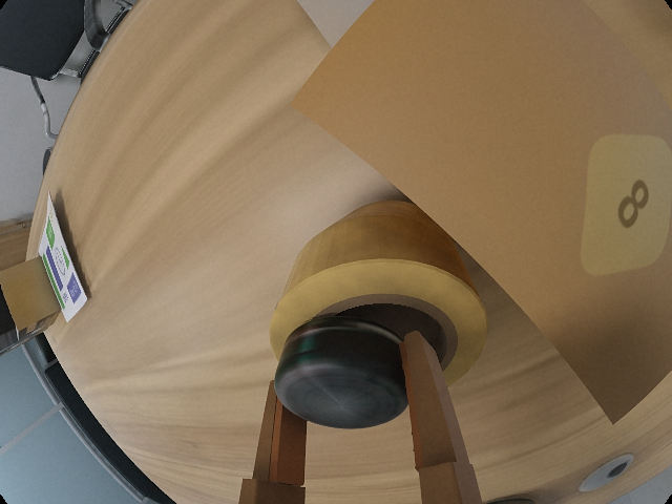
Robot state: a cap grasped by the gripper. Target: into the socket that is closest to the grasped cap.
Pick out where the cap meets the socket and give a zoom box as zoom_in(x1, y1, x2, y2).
zoom_in(120, 100, 490, 470)
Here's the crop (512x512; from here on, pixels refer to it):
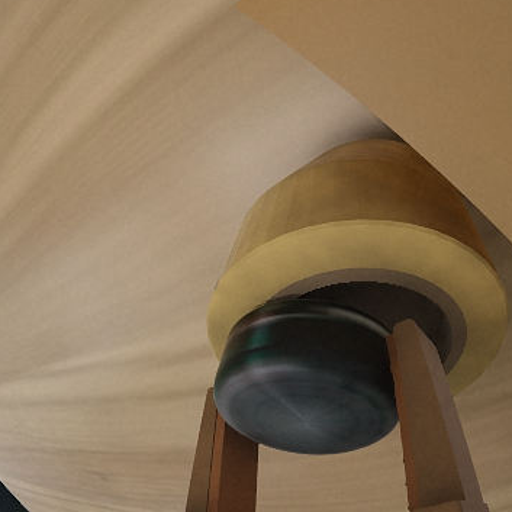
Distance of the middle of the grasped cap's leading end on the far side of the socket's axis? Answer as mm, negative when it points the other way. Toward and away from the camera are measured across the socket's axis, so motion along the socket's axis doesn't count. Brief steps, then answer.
Leading end at (313, 361), socket at (358, 352)
Gap along the axis ≈ 1.7 mm
Pushed straight in, it lands at (313, 355)
Its miss has a component of 4.4 px farther from the camera
Scale that way ≈ 2.62 px/mm
Offset = 4.4 / 2.62 = 1.7 mm
So: +1.7
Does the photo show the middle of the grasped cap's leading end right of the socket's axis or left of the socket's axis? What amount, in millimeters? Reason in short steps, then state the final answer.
Leading end at (313, 361), socket at (358, 352)
Gap along the axis ≈ 1.7 mm
Pushed straight in, it lands at (313, 355)
Its miss has a component of 44.7 px left
Scale that way ≈ 4.28 px/mm
Offset = 44.7 / 4.28 = 10.4 mm
So: 10.4 mm left
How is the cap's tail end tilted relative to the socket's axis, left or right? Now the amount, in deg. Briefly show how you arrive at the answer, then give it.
Leading end at (313, 361)
10 mm back along its center line: (309, 396)
If it were straight, that would be at (310, 396)
The difference has a component of 0.7 px left
At about 4.64 px/mm, that's 0.7 / 4.64 = 0.2 mm
Its tail end leans asin(0.2 / 10) = 1° that way, so its leading end points right
So: 1° left
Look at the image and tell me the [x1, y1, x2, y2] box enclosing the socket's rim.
[265, 281, 452, 401]
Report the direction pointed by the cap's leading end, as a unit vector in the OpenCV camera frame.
[0.11, -0.50, 0.86]
